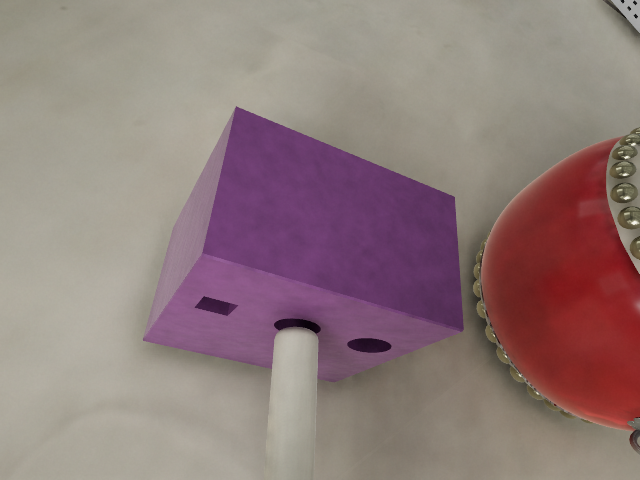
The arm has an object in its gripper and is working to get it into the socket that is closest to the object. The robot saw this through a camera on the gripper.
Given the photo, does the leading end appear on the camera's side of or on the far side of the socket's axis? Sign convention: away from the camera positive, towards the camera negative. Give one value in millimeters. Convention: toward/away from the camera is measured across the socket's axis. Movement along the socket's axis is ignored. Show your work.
Leading end at (296, 332), socket at (297, 327)
Gap along the axis ≈ 4.3 mm
Pushed straight in, it lands at (298, 319)
Its miss has a component of 8.2 px towards the camera
Scale that way ≈ 1.09 px/mm
Offset = 8.2 / 1.09 = 7.5 mm
Final answer: -7.5
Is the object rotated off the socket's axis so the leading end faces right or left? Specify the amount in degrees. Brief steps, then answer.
Leading end at (296, 332)
30 mm back along its center line: (291, 432)
If it were straight, that would be at (285, 432)
The difference has a component of 5.5 px right
At about 3.51 px/mm, that's 5.5 / 3.51 = 1.6 mm
Its rear end leans asin(1.6 / 30) = 3° that way, so its leading end points left
Final answer: left, 3 degrees
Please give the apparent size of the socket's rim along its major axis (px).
47 px
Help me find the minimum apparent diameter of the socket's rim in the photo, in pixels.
16 px
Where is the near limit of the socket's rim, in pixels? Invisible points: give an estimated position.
(298, 318)
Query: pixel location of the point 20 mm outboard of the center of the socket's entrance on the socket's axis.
(290, 388)
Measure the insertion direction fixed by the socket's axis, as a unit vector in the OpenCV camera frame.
[0.08, -0.86, 0.50]
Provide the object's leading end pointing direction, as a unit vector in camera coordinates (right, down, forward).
[0.03, -0.86, 0.51]
